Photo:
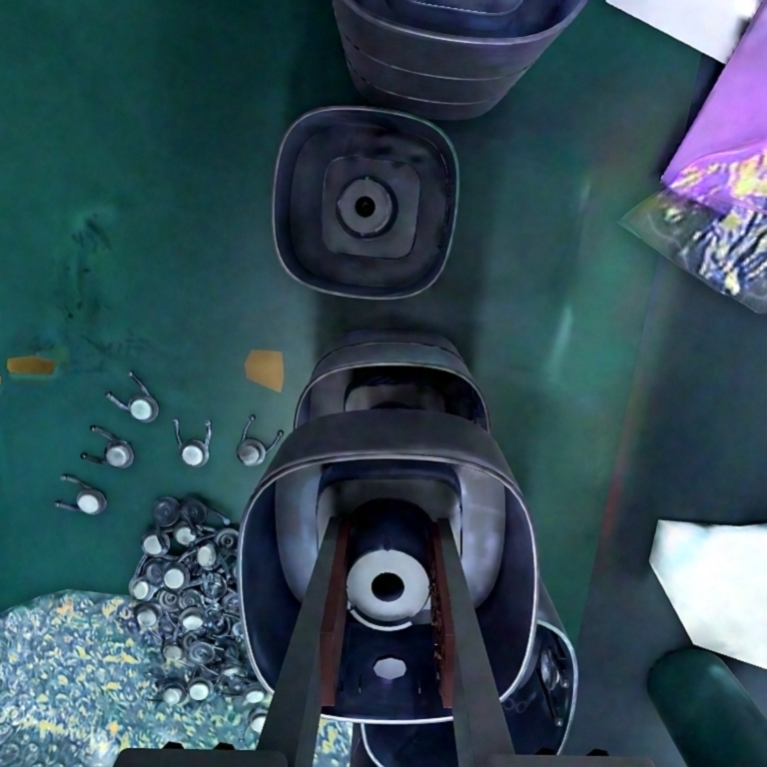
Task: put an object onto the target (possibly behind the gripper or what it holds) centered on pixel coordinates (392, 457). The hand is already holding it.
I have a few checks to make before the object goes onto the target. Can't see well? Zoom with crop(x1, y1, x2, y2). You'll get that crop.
crop(100, 200, 530, 630)
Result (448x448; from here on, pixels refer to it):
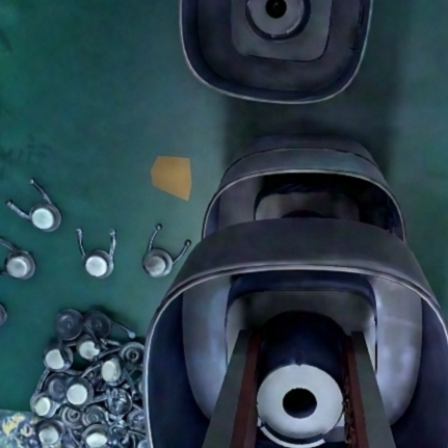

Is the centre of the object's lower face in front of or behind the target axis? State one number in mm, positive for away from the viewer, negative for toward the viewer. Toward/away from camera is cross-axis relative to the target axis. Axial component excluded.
4.3

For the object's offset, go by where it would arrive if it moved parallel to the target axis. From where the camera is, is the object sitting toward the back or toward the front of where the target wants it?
back

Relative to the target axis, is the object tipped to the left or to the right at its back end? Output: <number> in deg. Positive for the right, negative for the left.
-1.2

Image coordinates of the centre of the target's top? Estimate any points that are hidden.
[304, 268]

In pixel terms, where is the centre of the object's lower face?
[301, 336]

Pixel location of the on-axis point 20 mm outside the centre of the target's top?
[304, 288]

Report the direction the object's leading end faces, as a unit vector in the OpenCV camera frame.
[0.03, -0.25, 0.97]

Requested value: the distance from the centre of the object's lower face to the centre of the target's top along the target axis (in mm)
48.5

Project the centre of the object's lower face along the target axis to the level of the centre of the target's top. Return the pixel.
[301, 278]

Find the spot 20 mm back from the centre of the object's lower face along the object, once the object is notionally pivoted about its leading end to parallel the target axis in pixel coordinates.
[302, 369]
